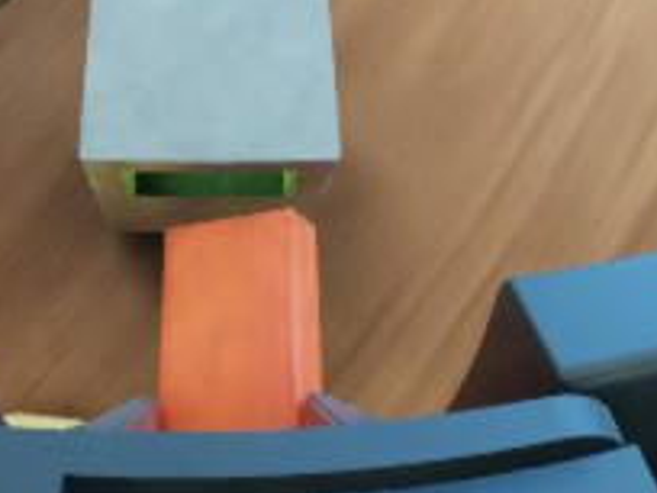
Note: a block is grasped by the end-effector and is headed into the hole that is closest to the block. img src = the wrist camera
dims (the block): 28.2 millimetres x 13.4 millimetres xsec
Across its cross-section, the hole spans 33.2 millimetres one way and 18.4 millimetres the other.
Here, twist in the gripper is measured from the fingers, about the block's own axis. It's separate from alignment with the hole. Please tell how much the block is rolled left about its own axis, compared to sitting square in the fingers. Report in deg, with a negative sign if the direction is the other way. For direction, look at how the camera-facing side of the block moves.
26
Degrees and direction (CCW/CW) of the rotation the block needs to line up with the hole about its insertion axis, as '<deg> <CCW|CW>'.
28 CW
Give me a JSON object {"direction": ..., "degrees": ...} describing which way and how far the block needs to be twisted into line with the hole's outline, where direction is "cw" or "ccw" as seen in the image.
{"direction": "cw", "degrees": 28}
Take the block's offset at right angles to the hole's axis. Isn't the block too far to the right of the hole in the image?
Yes
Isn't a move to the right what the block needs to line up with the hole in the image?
No
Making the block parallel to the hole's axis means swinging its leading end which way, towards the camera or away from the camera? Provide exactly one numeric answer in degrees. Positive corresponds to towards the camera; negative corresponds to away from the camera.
5
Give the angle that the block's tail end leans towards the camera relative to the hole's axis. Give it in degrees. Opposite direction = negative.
5
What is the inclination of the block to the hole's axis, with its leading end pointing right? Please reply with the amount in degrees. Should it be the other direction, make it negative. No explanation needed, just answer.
0
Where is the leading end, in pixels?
(240, 227)
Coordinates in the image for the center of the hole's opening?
(209, 184)
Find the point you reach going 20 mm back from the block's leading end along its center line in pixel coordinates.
(240, 320)
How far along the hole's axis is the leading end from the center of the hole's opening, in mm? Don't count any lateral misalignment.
9.5 mm
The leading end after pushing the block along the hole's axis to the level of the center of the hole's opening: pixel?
(239, 184)
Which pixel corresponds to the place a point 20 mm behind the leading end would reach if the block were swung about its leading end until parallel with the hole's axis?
(240, 321)
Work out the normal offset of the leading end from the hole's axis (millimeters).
6.4
